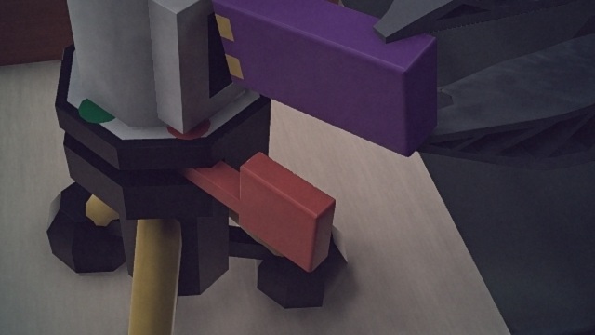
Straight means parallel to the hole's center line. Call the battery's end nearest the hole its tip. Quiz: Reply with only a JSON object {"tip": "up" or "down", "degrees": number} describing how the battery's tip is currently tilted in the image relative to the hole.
{"tip": "down", "degrees": 6}

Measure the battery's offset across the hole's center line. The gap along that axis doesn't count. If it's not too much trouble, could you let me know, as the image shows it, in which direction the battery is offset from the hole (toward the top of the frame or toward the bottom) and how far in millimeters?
Toward the top of the frame, 4.8 mm

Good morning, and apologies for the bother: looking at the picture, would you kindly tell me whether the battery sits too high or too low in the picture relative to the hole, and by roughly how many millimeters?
Too high, by 4.8 mm

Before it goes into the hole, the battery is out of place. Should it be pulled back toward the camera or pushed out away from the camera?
Pushed out

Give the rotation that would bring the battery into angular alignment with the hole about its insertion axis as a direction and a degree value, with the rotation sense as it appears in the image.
clockwise 8 deg

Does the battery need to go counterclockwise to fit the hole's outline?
No

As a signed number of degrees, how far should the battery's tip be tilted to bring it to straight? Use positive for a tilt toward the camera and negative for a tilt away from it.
+6°

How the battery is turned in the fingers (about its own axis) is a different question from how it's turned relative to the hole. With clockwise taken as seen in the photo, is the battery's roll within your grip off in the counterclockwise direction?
Yes
